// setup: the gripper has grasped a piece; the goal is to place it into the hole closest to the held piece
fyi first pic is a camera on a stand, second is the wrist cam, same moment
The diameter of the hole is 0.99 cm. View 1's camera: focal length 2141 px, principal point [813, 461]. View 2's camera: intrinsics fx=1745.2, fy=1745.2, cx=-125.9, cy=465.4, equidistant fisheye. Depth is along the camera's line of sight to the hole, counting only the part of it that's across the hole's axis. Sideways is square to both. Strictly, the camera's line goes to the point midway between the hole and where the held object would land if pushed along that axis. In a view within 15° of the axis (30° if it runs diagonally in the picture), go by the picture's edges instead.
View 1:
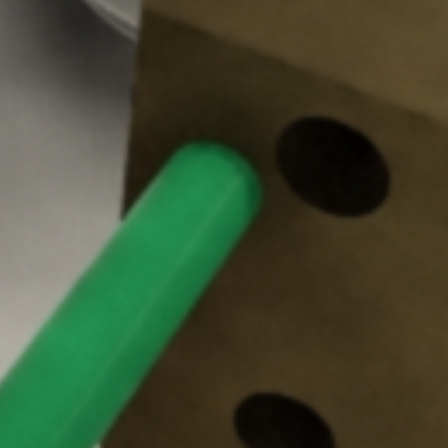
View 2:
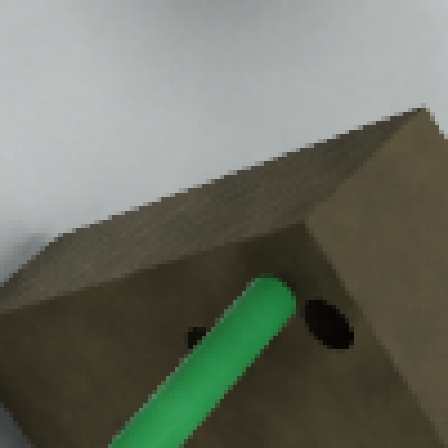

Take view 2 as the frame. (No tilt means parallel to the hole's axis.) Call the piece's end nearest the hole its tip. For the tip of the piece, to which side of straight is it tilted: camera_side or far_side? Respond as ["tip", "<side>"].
["tip", "far_side"]

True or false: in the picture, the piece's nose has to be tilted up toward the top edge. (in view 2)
False

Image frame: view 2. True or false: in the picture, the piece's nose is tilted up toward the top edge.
True
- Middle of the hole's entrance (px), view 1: [332, 167]
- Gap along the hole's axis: 3.4 mm

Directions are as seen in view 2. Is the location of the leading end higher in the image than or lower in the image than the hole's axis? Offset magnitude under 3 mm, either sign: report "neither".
Higher

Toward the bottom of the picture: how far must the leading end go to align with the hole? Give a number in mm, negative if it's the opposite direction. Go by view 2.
+9.1

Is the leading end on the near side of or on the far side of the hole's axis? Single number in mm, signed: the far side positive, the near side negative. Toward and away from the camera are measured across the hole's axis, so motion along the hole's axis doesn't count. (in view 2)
+0.3
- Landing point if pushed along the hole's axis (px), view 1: [231, 162]
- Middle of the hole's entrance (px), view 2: [328, 325]
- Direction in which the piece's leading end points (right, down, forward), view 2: [0.63, -0.64, 0.44]
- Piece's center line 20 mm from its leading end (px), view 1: [120, 318]
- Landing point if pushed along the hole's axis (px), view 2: [286, 284]
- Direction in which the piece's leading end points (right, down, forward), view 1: [0.13, -0.60, 0.79]
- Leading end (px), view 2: [273, 296]
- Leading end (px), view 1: [214, 185]
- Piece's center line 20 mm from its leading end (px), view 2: [206, 375]
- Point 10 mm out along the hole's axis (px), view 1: [286, 237]
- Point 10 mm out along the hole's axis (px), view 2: [291, 362]
